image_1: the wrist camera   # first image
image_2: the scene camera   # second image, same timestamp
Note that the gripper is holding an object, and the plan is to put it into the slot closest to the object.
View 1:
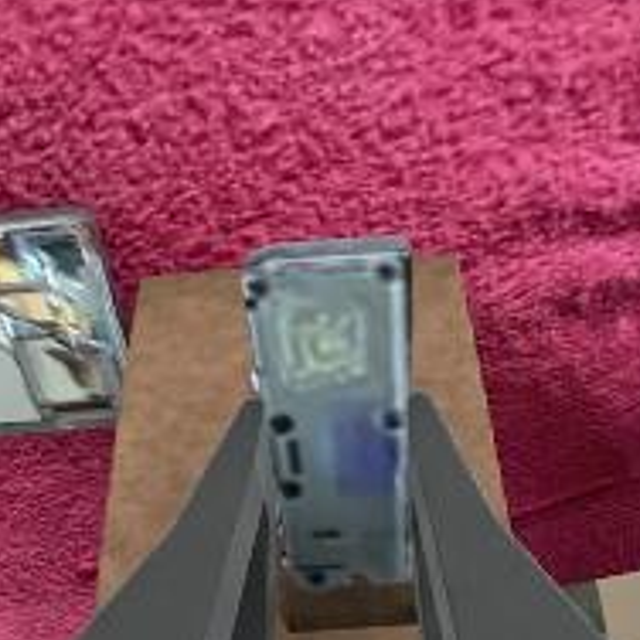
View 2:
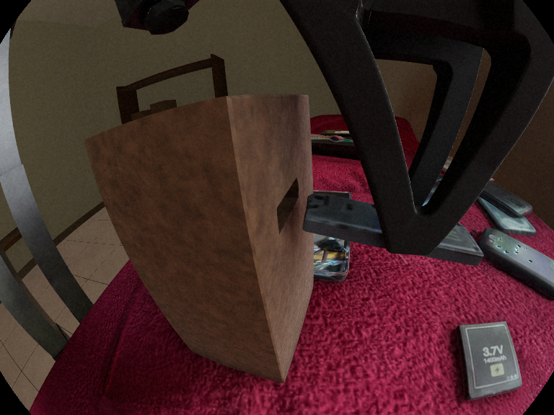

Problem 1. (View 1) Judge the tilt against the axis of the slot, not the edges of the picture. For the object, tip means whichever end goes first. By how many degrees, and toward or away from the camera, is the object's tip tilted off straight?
9 degrees, toward the camera.
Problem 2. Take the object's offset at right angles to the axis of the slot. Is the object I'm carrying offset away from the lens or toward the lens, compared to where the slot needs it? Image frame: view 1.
It's offset away from the lens.
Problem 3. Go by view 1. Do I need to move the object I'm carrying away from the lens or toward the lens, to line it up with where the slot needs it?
I need to move it toward the lens.
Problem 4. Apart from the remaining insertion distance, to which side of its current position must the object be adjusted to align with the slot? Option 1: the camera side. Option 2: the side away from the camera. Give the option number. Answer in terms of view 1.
1
